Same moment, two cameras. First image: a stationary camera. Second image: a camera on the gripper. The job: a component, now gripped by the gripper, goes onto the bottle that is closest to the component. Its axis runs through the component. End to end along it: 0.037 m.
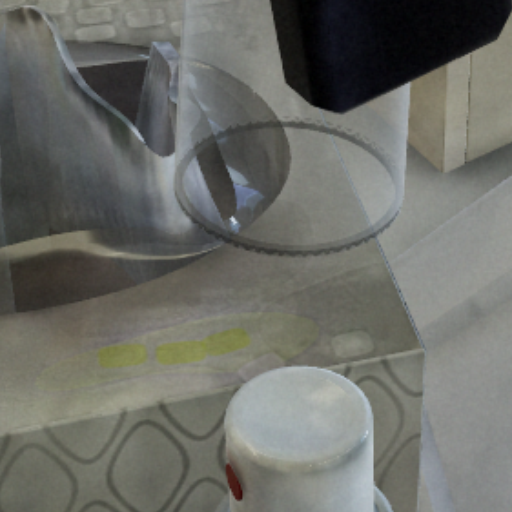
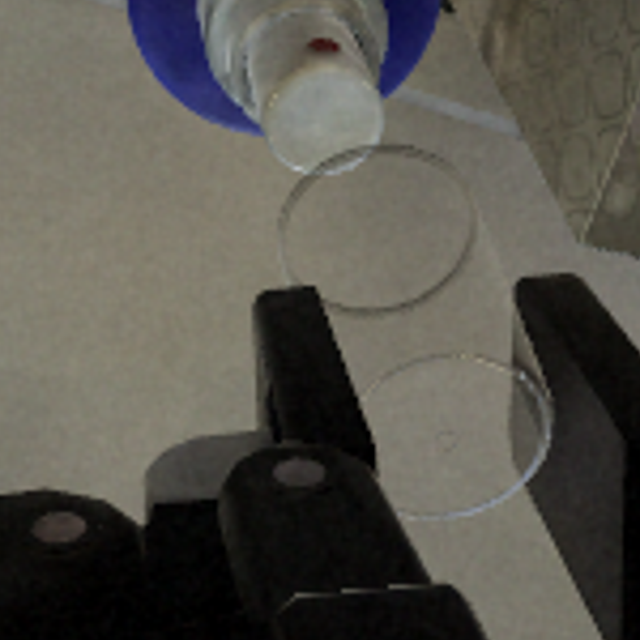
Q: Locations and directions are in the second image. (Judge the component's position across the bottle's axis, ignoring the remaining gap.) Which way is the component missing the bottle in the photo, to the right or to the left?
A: It's missing it to the right.
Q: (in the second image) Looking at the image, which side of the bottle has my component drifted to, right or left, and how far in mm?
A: Right, 2.2 mm
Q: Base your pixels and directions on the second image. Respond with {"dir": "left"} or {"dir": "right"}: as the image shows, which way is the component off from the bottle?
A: {"dir": "right"}
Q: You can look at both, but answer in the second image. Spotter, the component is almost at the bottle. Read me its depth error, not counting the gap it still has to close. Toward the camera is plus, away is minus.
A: -2.0 mm
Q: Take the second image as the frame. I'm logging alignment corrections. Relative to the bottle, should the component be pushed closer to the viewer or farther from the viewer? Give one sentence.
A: It should be pushed closer to the viewer.
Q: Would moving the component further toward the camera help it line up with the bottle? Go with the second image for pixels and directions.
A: Yes
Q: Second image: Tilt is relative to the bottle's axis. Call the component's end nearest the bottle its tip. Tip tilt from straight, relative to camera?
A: 6° toward the camera.
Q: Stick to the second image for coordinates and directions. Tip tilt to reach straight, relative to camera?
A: 6° away from the camera.
